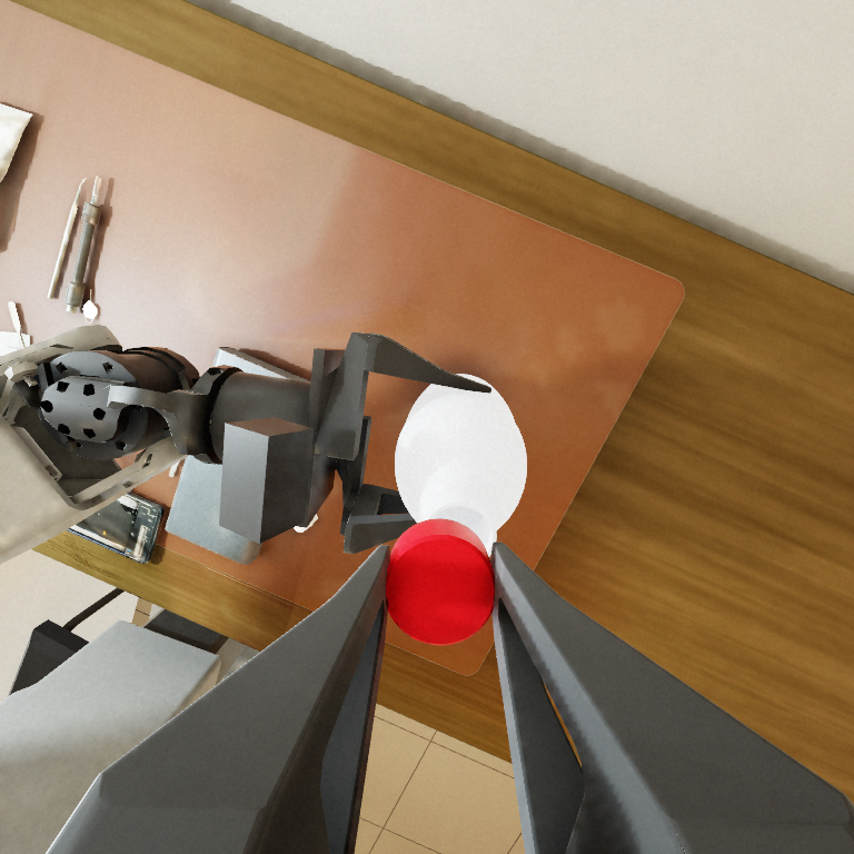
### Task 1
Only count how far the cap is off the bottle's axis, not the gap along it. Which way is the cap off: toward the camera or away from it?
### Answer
Away from the camera, 3.9 mm.

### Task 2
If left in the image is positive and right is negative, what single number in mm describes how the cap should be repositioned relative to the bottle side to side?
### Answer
-6.2 mm

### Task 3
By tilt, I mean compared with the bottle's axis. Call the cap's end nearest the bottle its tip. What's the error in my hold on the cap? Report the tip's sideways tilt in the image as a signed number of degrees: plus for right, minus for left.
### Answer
-4°

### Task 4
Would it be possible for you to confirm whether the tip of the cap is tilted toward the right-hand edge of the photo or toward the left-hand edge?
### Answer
It is tilted toward the left-hand edge.

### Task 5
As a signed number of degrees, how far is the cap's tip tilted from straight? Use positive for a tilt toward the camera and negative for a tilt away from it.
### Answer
-8°

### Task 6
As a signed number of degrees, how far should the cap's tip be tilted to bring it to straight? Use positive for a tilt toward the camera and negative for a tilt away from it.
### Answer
+8°
